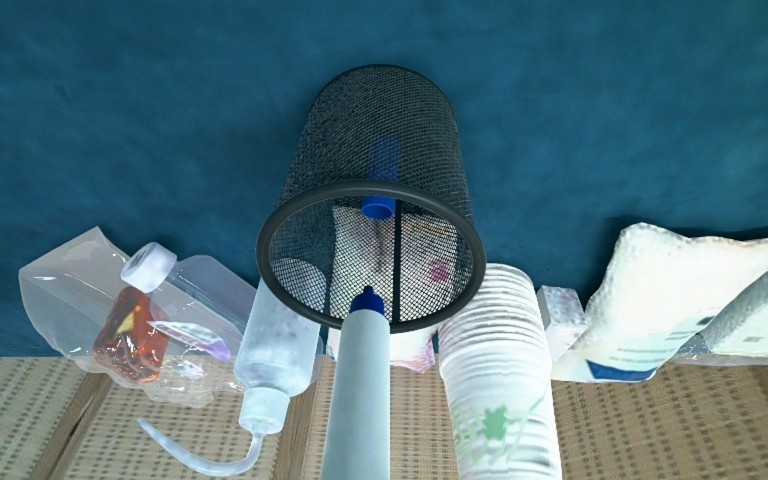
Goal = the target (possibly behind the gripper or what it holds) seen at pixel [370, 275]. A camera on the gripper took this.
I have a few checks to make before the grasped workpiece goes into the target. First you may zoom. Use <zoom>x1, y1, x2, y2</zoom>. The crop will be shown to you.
<zoom>170, 10, 590, 430</zoom>
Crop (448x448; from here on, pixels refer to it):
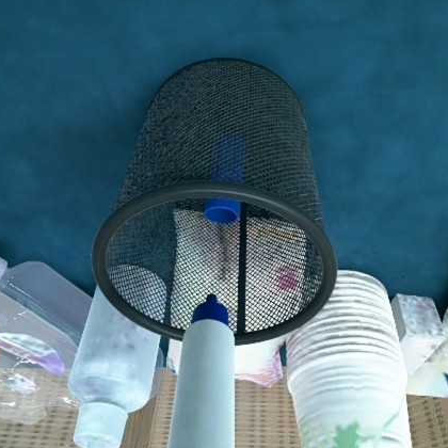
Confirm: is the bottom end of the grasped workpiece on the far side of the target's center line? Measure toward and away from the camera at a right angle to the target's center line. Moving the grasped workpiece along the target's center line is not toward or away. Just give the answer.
Yes
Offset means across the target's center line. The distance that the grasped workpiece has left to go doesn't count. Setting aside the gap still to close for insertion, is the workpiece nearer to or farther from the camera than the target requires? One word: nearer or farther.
farther
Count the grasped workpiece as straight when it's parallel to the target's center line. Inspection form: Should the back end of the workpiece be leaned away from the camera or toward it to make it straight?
The back end should be leaned 17° away from the camera.
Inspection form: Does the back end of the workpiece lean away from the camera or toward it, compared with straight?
The back end leans 17° toward the camera.
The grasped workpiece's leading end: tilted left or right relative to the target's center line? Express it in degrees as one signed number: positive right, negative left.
-1
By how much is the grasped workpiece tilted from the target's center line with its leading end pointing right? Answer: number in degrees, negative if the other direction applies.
-1
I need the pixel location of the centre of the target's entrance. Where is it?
(213, 283)
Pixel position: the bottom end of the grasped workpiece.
(211, 297)
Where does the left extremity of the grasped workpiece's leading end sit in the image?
(206, 297)
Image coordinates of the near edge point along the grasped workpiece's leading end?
(212, 292)
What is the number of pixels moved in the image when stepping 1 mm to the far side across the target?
1.7
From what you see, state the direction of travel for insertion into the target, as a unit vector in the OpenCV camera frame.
[0.04, -0.72, 0.69]
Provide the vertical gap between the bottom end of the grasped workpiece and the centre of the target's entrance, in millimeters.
3 mm
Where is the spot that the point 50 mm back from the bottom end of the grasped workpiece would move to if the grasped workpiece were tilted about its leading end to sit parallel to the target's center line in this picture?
(200, 431)
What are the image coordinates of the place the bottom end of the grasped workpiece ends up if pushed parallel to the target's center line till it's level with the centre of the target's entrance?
(212, 290)
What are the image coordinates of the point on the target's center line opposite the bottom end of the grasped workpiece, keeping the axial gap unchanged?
(212, 290)
